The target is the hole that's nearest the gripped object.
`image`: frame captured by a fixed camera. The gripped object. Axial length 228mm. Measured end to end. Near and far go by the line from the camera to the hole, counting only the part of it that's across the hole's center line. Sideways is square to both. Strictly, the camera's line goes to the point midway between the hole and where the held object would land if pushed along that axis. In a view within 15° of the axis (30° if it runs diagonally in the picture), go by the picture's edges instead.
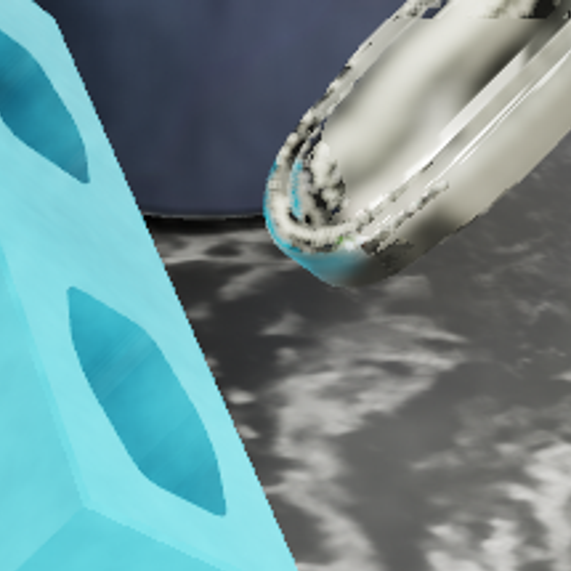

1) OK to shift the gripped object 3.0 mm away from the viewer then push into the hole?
No. That move goes the wrong way. Shift the gripped object 3.0 mm toward the viewer. Then push it straight in.

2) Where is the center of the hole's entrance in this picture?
(146, 398)

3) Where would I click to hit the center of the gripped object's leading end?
(289, 251)

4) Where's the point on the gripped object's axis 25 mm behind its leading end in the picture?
(501, 52)

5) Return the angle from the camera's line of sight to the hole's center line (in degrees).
69 degrees

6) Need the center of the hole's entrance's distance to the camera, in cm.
14.1 cm

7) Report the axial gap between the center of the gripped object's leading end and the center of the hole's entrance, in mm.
18.2 mm

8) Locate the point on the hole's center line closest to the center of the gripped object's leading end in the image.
(288, 261)

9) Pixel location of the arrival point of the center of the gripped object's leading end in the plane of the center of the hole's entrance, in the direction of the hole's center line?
(150, 386)

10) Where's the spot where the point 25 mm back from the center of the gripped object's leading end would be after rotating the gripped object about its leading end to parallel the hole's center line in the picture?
(499, 49)

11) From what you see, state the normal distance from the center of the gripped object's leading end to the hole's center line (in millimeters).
3.0 mm
